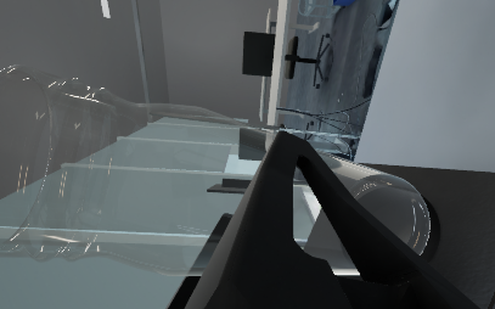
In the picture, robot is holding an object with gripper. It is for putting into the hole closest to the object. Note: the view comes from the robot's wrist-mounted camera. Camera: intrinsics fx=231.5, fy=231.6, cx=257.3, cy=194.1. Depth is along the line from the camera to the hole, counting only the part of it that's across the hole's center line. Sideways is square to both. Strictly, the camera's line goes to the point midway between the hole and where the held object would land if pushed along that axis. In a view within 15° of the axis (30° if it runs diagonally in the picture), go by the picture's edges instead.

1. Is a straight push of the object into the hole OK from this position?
Not yet. Tilt the object's tail end 12.4° toward the top of the picture, pivoting on its leading end. Move the object 2.9 mm toward the bottom of the picture. Then guide it straight in.
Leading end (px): (377, 223)
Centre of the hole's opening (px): (381, 231)
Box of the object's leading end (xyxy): [339, 176, 431, 274]
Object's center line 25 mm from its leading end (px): (351, 219)
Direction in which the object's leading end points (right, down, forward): [0.87, 0.17, 0.46]
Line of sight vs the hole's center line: 32.1°
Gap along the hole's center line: 8.6 mm
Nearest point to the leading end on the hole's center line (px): (375, 227)
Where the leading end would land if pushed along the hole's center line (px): (383, 227)
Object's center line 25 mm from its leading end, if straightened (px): (354, 210)
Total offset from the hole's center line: 3.0 mm
